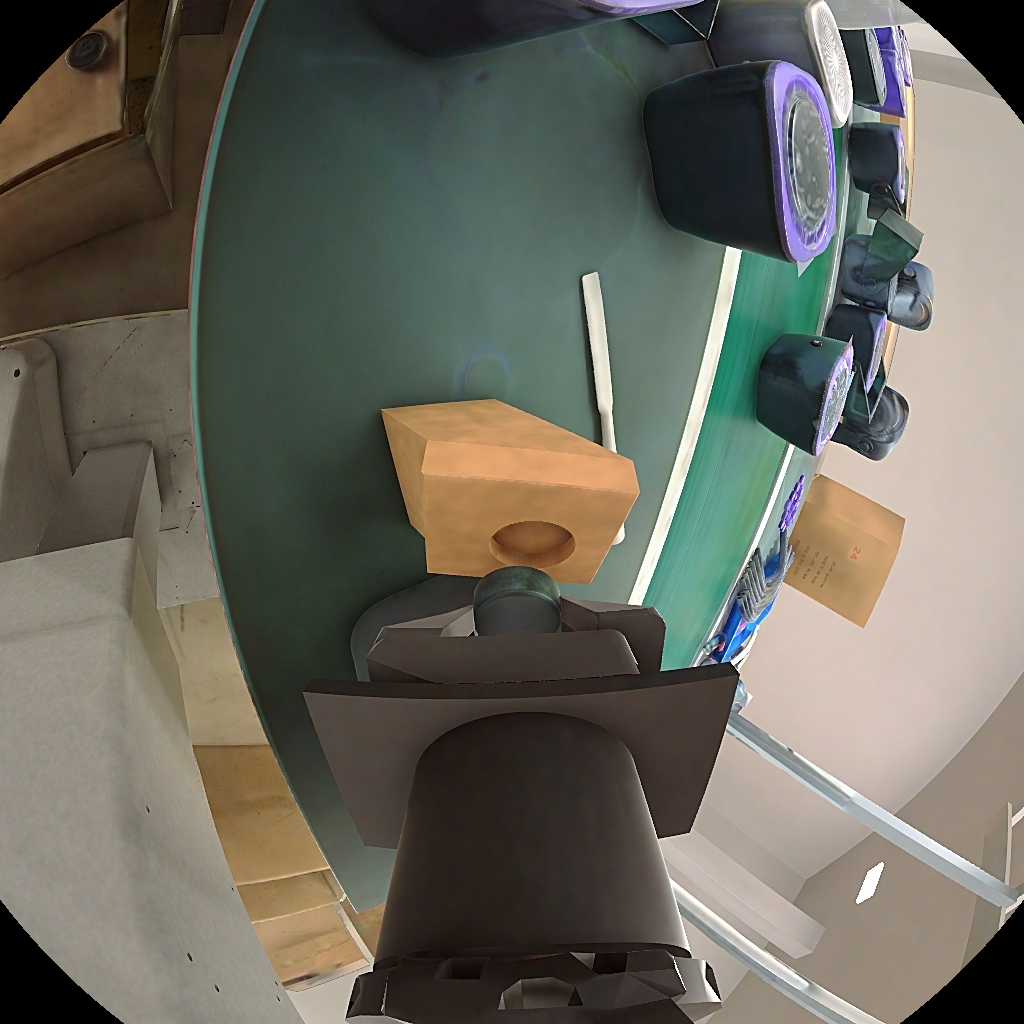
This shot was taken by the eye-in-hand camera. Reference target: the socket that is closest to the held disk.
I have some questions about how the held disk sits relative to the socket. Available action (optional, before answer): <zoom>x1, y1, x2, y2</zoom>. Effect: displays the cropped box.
<zoom>370, 470, 600, 700</zoom>
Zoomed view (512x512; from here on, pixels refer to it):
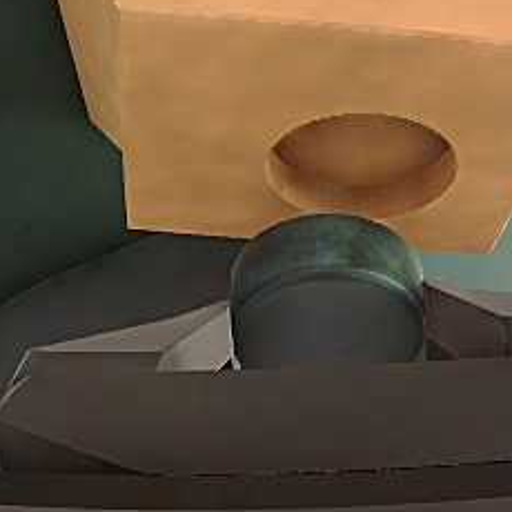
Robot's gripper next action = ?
Swing the held disk's back end 16° farther from the camera, pivoting on its leading end. Move the held disk 7.2 mm right and 5.8 mm closer to the camera. Then push it straight in.
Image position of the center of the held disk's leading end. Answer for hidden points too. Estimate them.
(326,282)
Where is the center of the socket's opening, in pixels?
(361,170)
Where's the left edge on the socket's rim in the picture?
(265,171)
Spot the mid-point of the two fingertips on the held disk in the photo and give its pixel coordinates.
(327,319)
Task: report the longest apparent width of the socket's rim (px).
193 px
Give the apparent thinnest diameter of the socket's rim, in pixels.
106 px
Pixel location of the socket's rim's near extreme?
(362,113)
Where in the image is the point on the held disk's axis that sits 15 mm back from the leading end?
(328,339)
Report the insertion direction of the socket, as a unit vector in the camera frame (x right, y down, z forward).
[0.01, -0.79, 0.61]
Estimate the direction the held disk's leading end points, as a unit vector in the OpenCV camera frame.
[-0.01, -0.58, 0.81]
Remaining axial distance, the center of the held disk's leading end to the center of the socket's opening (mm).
23.0 mm
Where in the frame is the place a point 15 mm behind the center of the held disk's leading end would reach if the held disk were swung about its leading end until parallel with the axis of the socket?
(326,350)
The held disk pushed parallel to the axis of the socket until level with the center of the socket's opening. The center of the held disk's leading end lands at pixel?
(327,185)
